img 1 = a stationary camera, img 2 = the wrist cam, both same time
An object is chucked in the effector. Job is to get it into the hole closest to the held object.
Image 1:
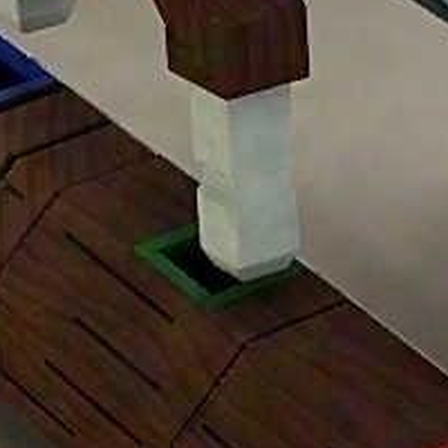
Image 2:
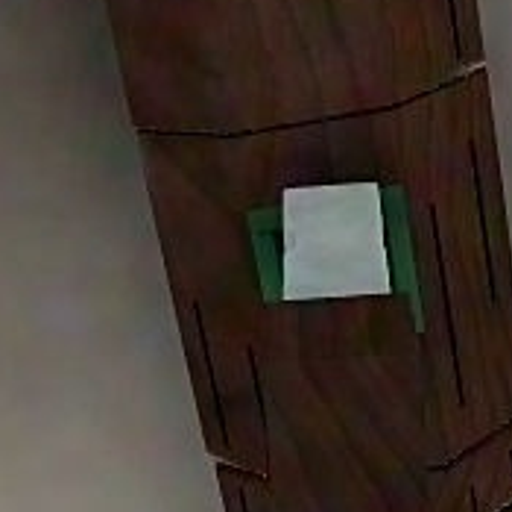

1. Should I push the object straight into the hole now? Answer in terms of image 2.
Not yet. Tilt the object's back end 13 degrees to the near side, pivoting on its leading end. Turn it 6 degrees counterclockwise, as seen from its back end. Shift the object 9 mm to the far side. Then guide it straight in.
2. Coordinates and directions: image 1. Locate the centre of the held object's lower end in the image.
(251, 267)
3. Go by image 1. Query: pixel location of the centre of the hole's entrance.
(220, 258)
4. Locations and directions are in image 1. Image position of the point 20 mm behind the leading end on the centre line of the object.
(243, 154)
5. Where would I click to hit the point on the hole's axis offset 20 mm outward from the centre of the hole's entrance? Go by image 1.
(226, 157)
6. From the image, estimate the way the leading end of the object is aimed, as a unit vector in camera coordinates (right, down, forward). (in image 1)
[0.07, 0.92, 0.40]
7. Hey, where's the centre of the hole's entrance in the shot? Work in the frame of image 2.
(336, 272)
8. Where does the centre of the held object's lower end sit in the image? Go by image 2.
(332, 214)
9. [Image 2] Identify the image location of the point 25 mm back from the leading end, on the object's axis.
(338, 319)
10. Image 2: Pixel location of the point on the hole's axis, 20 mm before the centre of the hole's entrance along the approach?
(341, 324)
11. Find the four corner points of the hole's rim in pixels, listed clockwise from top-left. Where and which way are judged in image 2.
(275, 231), (380, 213), (396, 312), (294, 329)
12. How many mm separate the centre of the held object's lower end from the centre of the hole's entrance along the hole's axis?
4 mm
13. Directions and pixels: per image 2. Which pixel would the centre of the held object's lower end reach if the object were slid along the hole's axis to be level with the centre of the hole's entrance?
(331, 206)
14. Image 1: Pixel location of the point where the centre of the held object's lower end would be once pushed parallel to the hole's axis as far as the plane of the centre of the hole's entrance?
(250, 286)
